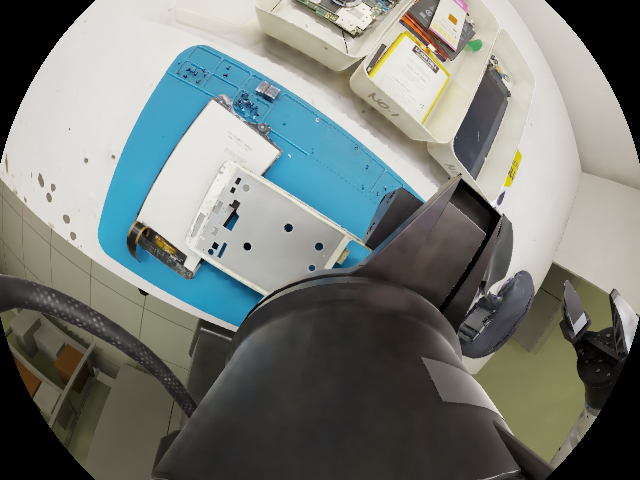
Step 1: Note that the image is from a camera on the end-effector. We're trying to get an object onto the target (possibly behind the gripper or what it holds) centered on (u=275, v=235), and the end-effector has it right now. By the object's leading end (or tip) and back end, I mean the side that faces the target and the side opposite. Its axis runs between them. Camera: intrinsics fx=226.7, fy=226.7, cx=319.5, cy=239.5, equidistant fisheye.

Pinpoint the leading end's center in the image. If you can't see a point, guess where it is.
(288, 253)

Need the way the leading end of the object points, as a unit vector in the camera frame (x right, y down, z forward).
[-0.10, -0.22, 0.97]

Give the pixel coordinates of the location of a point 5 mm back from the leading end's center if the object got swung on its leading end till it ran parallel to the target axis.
(288, 255)

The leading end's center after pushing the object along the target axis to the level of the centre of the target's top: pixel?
(285, 243)

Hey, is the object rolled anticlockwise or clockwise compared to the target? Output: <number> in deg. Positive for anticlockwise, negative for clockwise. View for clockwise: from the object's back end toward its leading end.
1

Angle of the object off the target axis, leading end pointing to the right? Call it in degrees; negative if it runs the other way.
6

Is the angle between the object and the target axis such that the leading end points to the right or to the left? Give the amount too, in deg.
Right, 6°

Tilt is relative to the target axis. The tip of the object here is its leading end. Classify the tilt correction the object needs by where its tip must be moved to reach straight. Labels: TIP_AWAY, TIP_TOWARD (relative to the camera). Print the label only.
TIP_TOWARD

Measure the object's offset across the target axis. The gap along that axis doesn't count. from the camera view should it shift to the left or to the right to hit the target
to the left

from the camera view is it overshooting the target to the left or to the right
to the right

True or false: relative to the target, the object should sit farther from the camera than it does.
False
